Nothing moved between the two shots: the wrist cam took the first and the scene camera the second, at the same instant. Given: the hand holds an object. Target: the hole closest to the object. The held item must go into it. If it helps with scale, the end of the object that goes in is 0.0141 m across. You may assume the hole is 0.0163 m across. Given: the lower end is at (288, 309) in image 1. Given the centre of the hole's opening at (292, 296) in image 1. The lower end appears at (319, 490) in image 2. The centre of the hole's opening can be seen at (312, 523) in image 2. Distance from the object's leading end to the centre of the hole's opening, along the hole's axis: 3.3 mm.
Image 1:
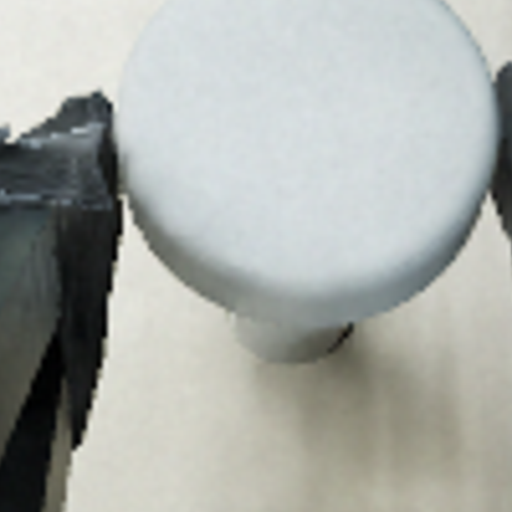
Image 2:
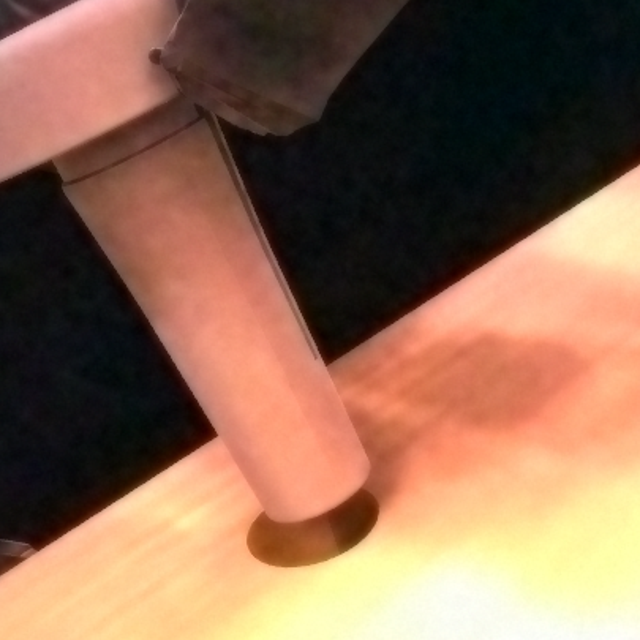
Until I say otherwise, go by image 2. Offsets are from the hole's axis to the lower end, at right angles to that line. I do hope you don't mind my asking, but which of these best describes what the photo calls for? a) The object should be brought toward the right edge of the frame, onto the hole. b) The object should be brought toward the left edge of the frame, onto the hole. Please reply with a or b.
b
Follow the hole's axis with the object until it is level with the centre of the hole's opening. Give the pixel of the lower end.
(326, 512)
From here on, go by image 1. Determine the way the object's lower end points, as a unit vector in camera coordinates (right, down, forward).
[0.02, 0.46, 0.89]
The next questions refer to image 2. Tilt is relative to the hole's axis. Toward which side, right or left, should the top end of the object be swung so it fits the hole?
right
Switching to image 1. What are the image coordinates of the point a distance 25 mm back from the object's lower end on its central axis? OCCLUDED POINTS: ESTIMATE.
(296, 232)
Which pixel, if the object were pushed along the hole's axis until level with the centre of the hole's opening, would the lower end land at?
(293, 316)
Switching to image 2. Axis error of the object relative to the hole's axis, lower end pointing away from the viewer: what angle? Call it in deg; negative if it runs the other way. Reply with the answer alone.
-8
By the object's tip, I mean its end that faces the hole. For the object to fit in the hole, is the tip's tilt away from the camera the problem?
No
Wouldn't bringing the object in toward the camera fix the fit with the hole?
Yes
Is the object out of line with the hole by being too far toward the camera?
No
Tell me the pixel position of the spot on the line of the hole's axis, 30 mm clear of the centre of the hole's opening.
(234, 294)
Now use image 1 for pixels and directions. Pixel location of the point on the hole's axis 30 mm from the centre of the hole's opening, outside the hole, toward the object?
(244, 221)
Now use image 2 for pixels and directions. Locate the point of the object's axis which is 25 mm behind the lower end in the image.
(219, 303)
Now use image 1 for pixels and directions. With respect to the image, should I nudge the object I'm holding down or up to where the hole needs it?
up
